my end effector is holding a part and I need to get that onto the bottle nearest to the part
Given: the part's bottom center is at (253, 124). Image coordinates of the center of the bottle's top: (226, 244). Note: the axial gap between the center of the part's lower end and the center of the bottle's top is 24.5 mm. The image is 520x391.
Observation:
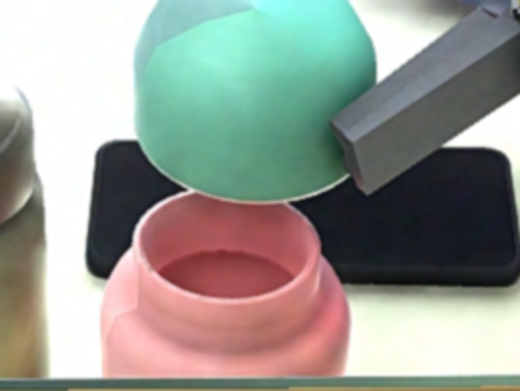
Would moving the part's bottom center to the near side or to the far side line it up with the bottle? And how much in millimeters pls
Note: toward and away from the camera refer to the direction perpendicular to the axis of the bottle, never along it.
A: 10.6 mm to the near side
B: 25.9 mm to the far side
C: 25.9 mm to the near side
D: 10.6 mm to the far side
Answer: C
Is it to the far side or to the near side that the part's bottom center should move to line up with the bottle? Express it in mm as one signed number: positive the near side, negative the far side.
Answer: 25.9
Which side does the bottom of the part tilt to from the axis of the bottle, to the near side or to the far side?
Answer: far side
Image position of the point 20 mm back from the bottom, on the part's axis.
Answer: (254, 69)
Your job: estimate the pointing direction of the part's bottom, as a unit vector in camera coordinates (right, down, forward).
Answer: [-0.02, 0.69, 0.72]
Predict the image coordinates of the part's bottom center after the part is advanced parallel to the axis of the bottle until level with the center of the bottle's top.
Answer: (252, 192)
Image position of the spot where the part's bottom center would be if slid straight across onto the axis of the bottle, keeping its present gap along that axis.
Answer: (227, 175)
